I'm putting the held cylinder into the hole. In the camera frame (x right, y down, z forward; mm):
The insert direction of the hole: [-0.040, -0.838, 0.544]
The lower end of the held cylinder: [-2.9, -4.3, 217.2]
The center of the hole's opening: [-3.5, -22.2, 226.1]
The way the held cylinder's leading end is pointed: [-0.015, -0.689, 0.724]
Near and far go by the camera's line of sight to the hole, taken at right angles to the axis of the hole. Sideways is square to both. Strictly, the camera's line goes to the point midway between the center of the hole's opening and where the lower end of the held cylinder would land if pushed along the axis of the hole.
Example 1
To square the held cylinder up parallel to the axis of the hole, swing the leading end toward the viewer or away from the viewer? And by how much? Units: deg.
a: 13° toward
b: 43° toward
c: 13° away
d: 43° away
a
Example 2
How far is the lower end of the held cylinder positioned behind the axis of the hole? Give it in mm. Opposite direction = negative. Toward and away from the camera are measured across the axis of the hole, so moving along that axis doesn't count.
2.3
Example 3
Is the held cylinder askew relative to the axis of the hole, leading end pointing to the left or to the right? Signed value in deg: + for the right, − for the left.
1
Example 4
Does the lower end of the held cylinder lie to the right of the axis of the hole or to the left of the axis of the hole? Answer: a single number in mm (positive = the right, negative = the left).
-0.2
